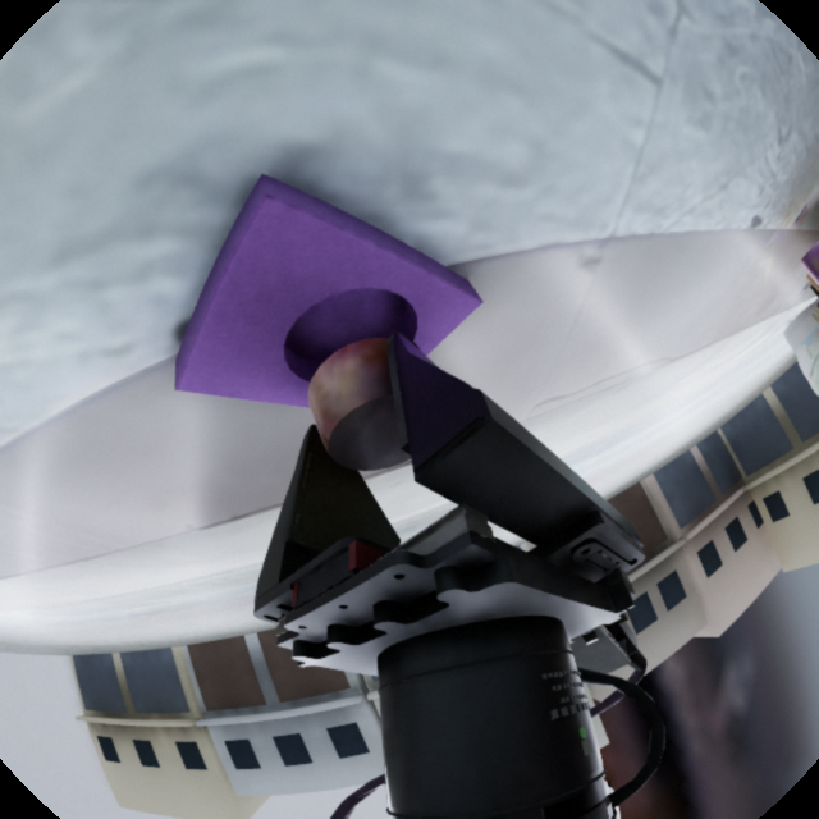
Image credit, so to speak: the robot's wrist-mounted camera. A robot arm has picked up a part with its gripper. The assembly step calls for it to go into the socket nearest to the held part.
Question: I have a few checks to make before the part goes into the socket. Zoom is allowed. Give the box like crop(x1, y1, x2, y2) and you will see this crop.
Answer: crop(250, 240, 490, 480)
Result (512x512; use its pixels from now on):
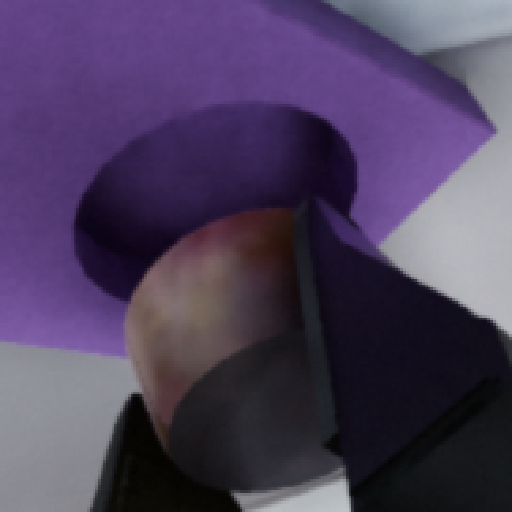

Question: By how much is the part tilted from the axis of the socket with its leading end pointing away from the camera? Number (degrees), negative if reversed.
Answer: 10

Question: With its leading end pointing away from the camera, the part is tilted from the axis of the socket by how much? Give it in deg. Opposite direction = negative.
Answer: 10

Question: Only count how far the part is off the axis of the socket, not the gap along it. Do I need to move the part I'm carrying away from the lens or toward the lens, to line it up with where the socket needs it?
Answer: I need to move it toward the lens.

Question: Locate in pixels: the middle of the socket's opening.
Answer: [219, 217]

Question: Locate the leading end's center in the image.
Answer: [253, 308]

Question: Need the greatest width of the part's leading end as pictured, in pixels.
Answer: 256 px

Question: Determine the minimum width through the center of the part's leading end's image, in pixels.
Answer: 178 px

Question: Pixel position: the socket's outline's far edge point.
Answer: [247, 296]

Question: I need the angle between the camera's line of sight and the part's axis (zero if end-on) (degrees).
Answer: 47 deg

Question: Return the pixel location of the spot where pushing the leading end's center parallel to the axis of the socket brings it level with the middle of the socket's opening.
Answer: [240, 273]

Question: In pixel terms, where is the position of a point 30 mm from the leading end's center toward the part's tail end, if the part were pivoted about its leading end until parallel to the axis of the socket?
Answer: [299, 431]

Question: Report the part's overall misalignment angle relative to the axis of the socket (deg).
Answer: 10 deg
